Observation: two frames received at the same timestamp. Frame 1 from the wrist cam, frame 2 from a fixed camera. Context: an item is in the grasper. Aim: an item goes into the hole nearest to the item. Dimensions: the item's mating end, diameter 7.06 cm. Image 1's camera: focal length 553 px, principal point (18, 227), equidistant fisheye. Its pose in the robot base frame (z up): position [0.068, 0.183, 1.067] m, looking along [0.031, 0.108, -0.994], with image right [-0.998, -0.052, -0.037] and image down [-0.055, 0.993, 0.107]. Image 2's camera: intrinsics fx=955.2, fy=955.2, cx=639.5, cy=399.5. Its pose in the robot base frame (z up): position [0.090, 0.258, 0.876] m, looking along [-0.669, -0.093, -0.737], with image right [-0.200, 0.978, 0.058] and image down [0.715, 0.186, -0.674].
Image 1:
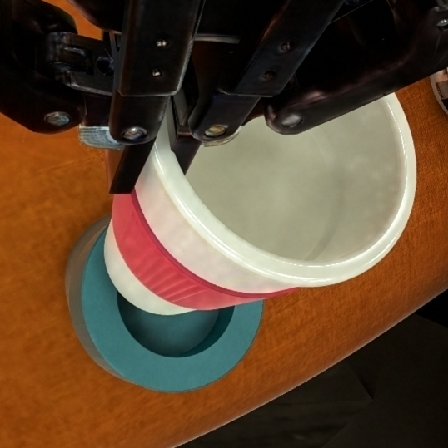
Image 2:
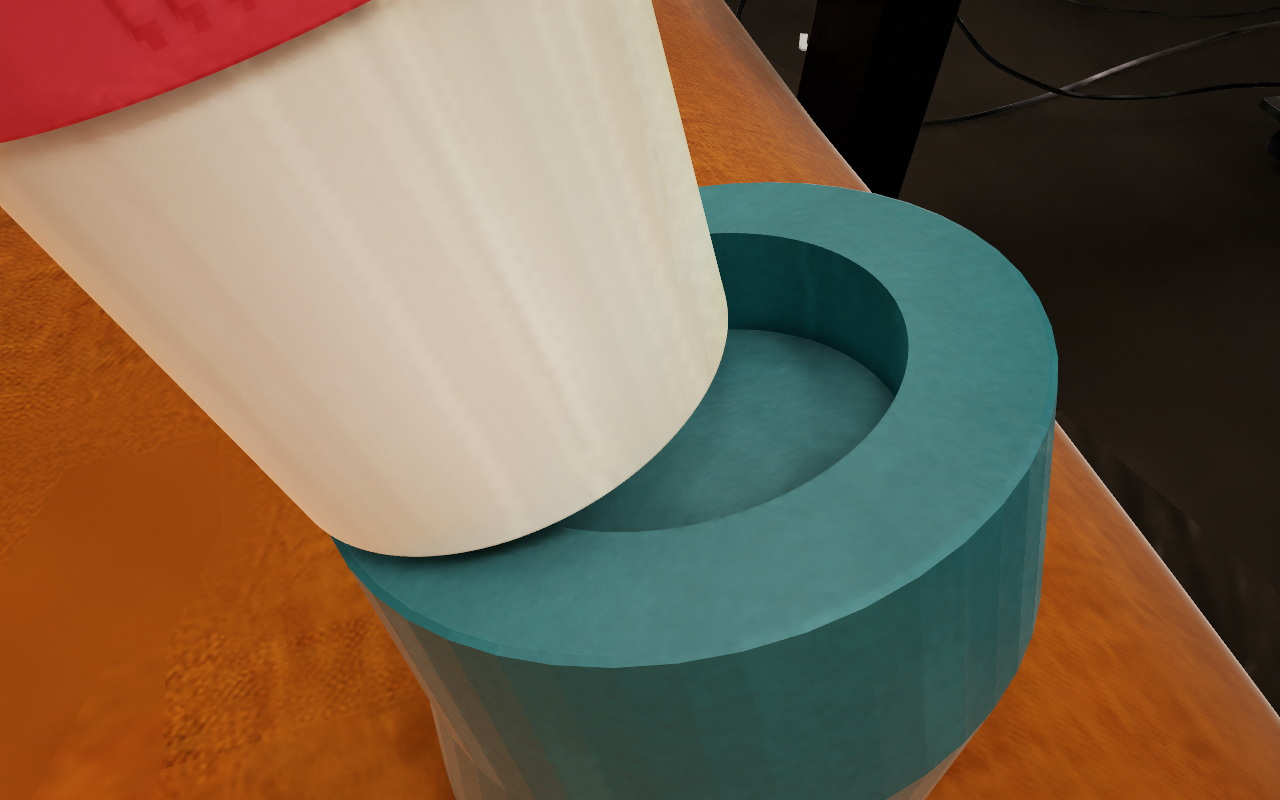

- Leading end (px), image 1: (165, 252)
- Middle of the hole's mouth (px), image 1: (178, 293)
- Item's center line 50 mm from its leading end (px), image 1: (191, 228)
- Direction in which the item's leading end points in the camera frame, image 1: [0.01, 0.27, 0.96]
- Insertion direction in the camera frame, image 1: [-0.07, 0.18, 0.98]
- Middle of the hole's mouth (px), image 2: (666, 356)
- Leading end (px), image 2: (505, 370)
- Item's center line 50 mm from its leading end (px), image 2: (328, 56)
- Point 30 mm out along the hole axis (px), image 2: (623, 180)
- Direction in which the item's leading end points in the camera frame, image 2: [0.31, 0.69, 0.65]
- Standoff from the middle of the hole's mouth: 6.6 mm
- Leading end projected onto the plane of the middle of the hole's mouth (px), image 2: (517, 403)
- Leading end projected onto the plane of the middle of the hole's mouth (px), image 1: (161, 254)
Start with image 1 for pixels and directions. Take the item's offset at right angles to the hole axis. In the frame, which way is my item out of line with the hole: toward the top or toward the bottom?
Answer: top
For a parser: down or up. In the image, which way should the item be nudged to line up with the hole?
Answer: down
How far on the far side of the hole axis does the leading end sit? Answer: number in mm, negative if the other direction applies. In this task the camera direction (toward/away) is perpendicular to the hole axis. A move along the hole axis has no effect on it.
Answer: -3.3
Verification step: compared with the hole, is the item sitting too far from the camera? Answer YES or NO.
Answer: NO
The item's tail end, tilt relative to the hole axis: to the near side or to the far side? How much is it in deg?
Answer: Near side, 3 deg
